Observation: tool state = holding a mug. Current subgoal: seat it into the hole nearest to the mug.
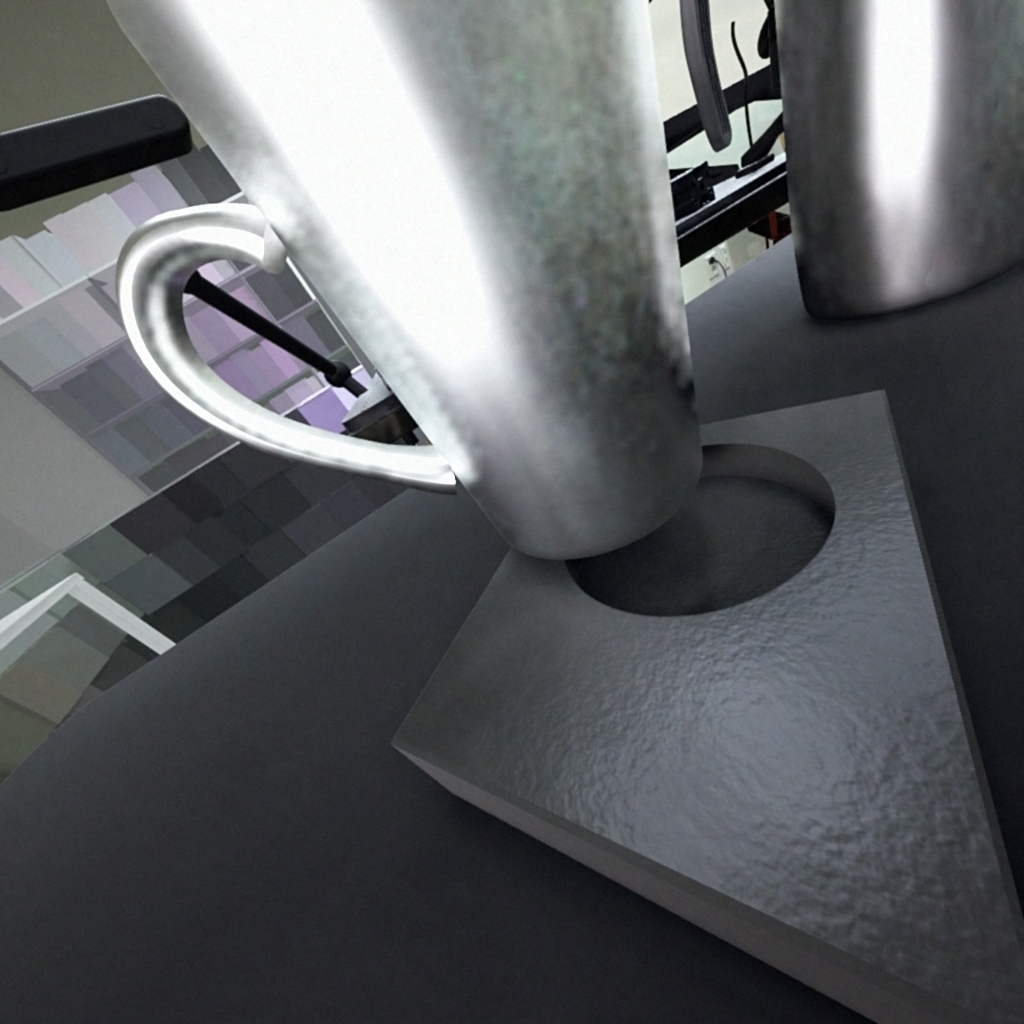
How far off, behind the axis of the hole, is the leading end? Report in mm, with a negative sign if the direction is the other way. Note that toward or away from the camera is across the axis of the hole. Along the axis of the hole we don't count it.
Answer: 20.3

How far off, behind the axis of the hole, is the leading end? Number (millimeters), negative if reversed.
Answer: 20.3

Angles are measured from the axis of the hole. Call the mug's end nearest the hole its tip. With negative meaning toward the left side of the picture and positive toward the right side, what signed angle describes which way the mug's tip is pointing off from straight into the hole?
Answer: -2°

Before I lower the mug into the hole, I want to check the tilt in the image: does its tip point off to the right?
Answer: No

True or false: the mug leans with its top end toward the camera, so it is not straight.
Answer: True

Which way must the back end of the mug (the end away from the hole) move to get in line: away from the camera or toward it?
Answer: Away from the camera
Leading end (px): [591, 485]
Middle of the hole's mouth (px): [677, 515]
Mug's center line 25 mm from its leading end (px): [565, 421]
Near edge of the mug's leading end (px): [611, 554]
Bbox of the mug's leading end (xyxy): [500, 426, 702, 561]
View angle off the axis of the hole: 52°
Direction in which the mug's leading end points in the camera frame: [0.42, 0.73, 0.54]
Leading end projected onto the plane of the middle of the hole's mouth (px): [600, 504]
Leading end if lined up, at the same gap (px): [670, 493]
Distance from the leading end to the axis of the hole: 28.6 mm
